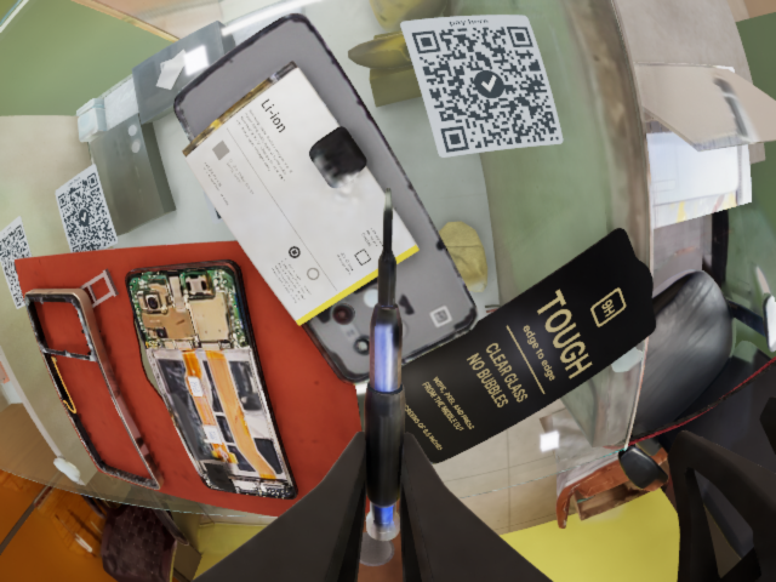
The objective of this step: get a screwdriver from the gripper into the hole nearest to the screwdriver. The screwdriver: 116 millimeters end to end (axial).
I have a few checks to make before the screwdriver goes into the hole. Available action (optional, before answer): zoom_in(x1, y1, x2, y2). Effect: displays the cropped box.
zoom_in(330, 422, 490, 582)
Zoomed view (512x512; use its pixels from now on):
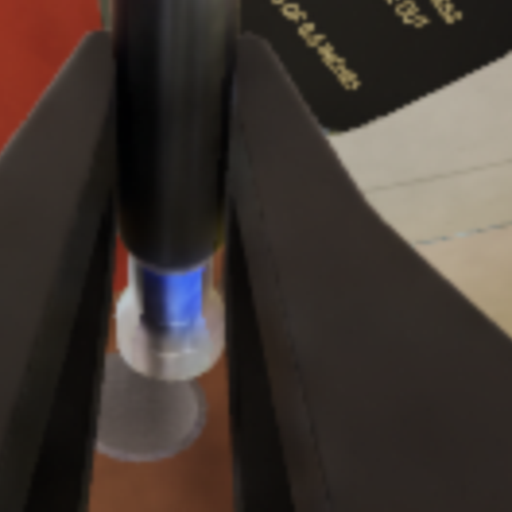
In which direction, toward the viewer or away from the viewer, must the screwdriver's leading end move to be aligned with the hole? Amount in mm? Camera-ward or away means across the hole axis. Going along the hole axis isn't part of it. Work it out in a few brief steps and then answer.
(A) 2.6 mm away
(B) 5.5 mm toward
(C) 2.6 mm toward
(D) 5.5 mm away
Leading end at [170, 341], hole at [136, 404]
Gap along the axis ≈ 27.3 mm
Pushed straight in, it lands at [158, 440]
Its miss has a component of 32.9 px toward the viewer
Scale that way ≈ 6.01 px/mm
Offset = 32.9 / 6.01 = 5.5 mm
=> D
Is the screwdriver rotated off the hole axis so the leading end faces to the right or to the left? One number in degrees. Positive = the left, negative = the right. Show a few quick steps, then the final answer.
Leading end at [170, 341]
50 mm back along its center line: [173, 42]
If it were straight, that would be at [203, 48]
The difference has a component of 30.4 px to the left
At about 11.32 px/mm, that's 30.4 / 11.32 = 2.7 mm
Its rear end leans asin(2.7 / 50) = 3° that way, so its leading end points to the right
=> -3
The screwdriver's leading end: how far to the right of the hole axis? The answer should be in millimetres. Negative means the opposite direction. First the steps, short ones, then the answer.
Leading end at [170, 341], hole at [136, 404]
Gap along the axis ≈ 27.3 mm
Pushed straight in, it lands at [158, 440]
Its miss has a component of 25.3 px to the right
Scale that way ≈ 7.46 px/mm
Offset = 25.3 / 7.46 = 3.4 mm
=> 3.4
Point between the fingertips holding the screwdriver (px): [174, 78]
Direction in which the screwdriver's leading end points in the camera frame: [-0.01, 0.95, 0.32]
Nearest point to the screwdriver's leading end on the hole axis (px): [145, 302]
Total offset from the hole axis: 6.4 mm
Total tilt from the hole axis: 3°
